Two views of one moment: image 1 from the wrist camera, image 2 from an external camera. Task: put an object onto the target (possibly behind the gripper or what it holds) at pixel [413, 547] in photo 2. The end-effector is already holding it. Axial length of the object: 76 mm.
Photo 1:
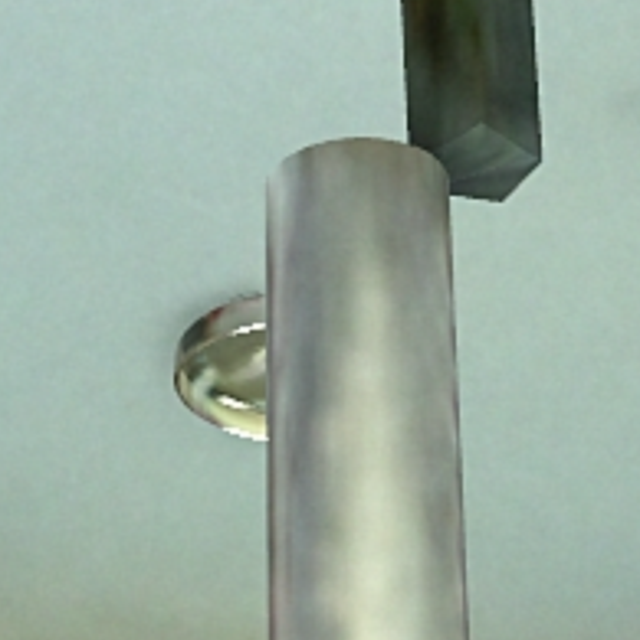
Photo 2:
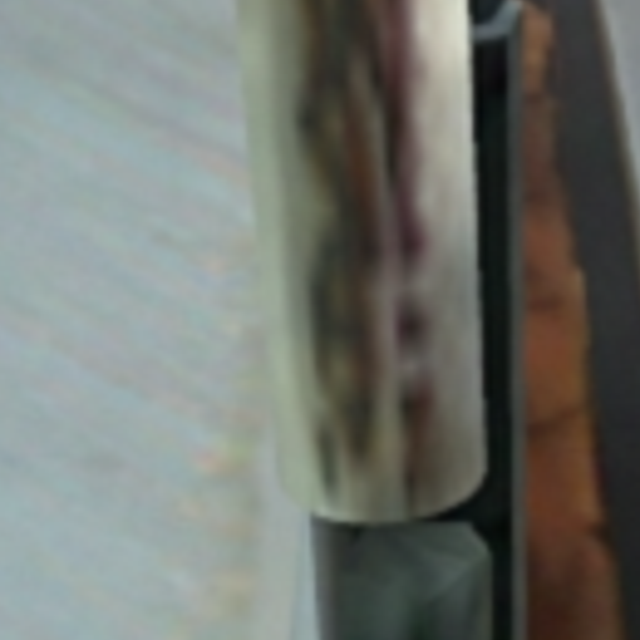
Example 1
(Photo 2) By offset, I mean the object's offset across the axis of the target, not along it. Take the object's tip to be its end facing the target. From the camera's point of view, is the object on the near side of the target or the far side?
The far side.
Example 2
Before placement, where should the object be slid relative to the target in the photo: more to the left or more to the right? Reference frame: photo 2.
It should be slid more to the right.
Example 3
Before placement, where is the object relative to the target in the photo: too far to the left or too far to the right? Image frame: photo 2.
It's too far to the left.
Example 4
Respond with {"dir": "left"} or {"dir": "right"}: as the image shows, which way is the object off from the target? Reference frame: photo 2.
{"dir": "left"}
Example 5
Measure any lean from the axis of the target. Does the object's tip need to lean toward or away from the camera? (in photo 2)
It needs to lean toward the camera.
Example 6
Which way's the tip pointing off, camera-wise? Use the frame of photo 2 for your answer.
Away from the camera.
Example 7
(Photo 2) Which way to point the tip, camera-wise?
Toward the camera.
